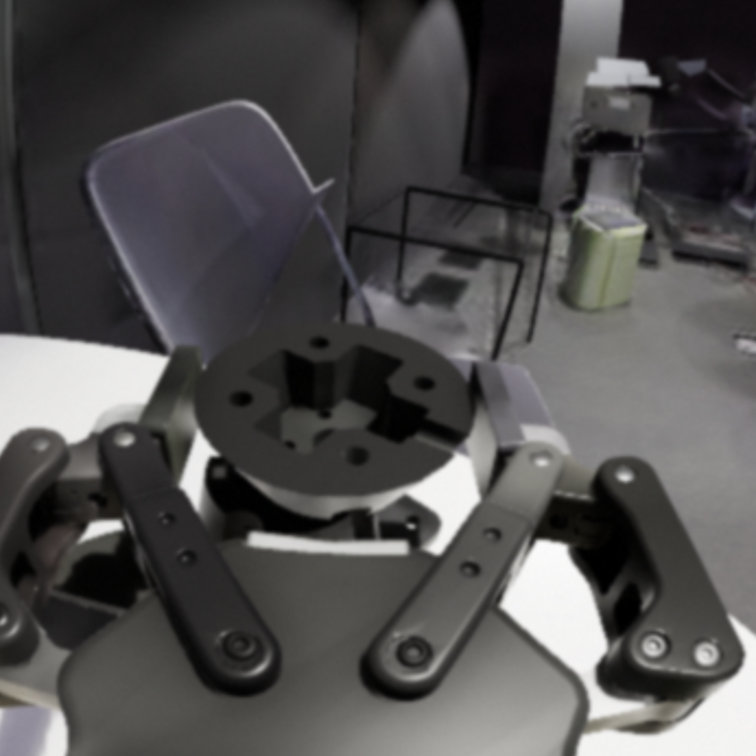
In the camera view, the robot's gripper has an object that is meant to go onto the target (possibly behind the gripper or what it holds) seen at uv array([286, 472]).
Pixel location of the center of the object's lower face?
[331, 458]
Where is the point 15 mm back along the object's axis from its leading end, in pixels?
[333, 419]
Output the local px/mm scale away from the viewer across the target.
2.4
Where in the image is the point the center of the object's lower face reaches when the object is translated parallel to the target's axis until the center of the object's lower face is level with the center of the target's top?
[331, 468]
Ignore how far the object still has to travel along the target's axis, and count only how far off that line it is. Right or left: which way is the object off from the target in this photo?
It's off to the right.
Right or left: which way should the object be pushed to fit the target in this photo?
It should be pushed to the left.
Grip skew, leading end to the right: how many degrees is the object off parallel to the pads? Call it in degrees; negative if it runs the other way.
0
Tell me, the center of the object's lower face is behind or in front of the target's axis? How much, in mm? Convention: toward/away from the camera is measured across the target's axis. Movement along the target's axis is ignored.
2.5 mm behind
